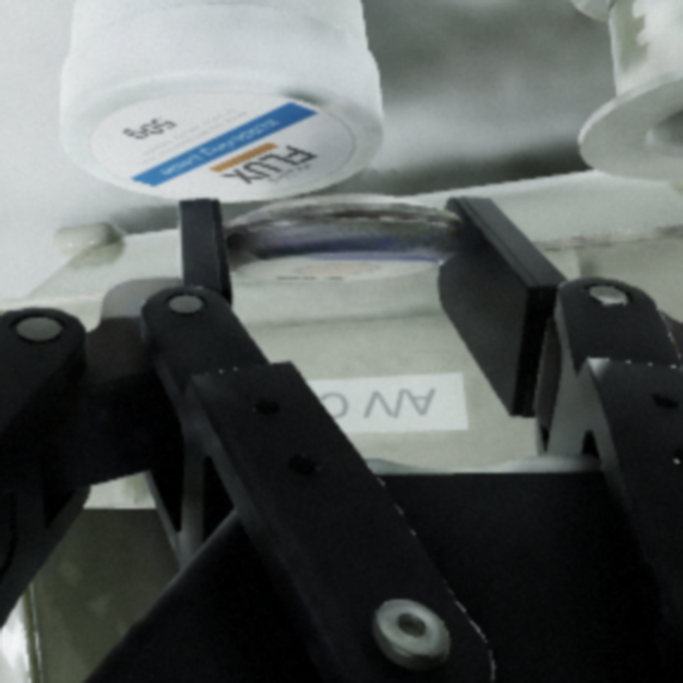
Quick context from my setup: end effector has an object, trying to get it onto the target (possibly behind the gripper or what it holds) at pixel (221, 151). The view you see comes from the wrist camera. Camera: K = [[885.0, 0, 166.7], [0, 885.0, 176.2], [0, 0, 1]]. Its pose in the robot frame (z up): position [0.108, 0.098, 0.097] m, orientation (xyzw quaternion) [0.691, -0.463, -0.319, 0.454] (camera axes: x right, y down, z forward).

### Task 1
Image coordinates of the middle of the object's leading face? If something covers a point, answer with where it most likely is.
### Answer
(332, 209)
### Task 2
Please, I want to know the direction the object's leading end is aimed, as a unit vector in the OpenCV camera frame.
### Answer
[-0.02, -0.97, 0.25]
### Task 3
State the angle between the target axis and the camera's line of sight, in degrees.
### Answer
66°
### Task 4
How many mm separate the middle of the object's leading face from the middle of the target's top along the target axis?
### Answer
11.1 mm
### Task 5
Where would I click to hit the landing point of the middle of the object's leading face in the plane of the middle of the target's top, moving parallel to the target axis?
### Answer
(329, 152)
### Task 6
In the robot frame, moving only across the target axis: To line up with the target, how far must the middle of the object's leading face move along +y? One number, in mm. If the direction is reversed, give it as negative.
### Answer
+18.0
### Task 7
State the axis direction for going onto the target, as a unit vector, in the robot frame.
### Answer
[0.00, 0.00, -1.00]
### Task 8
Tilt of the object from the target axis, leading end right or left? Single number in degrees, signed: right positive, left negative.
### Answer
-1
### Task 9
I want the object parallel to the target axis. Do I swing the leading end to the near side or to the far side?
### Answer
far side
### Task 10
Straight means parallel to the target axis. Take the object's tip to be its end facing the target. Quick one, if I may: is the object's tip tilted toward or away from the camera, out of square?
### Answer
Toward
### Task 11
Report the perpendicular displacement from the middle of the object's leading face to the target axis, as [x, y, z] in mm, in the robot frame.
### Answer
[-7.8, 18.0, 0.0]
